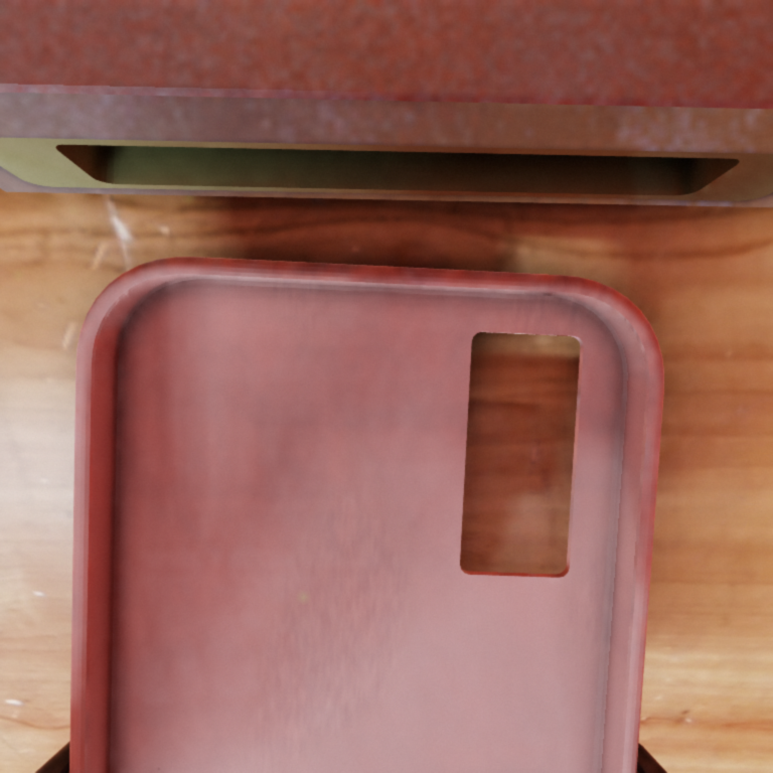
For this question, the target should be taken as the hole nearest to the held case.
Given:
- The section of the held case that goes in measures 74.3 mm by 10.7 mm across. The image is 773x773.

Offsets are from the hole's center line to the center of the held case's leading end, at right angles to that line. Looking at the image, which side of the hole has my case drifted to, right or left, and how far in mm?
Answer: Left, 2 mm

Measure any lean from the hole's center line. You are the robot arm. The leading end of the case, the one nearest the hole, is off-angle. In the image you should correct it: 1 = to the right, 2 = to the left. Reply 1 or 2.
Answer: 2

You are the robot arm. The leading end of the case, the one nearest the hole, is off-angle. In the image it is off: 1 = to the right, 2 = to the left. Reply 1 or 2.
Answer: 1

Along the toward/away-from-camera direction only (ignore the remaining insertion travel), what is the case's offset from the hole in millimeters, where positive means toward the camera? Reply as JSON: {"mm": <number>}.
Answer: {"mm": -10}

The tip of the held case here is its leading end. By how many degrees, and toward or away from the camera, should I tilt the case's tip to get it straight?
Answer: 5 degrees, away from the camera.

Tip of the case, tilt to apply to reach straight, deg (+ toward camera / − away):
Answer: -5°

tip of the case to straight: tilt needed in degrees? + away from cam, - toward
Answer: +5°
